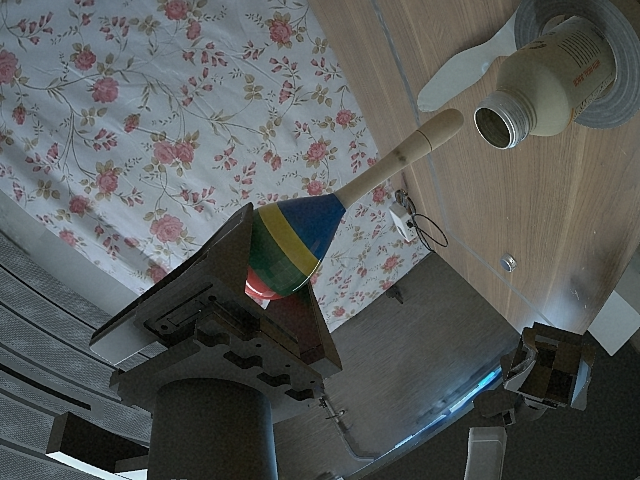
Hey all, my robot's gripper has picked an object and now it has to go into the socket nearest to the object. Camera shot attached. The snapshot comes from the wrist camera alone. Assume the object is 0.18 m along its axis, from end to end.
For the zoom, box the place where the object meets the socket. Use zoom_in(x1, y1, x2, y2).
zoom_in(380, 40, 540, 200)
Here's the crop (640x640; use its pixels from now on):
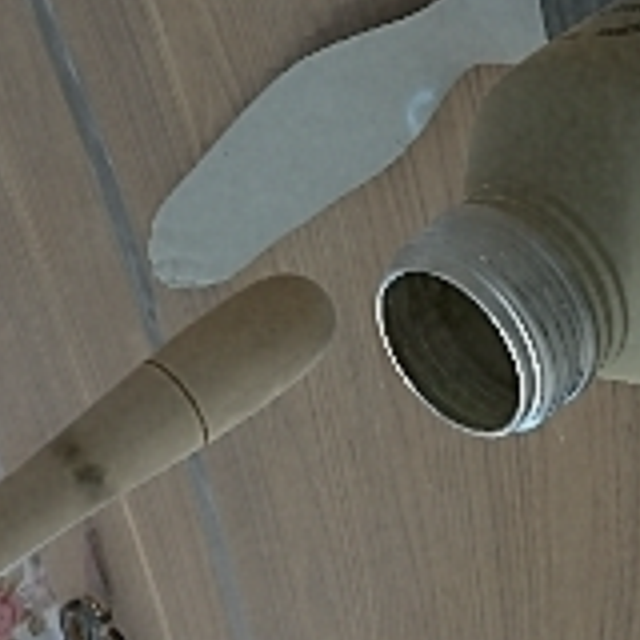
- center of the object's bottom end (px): (322, 296)
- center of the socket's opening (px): (447, 353)
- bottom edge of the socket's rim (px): (500, 428)
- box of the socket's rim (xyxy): [380, 272, 518, 431]
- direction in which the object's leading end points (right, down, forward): [0.80, -0.59, -0.06]
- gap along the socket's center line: 9 mm
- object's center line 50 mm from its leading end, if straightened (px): (103, 455)
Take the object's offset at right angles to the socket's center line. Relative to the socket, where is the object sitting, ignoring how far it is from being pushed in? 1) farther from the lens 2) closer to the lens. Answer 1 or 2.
1
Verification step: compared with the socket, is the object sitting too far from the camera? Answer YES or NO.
YES
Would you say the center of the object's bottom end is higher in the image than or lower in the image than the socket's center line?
higher
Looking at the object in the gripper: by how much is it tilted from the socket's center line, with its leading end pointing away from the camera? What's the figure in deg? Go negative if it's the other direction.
-4
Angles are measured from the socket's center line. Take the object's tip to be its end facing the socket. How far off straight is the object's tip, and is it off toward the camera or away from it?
4°, toward the camera
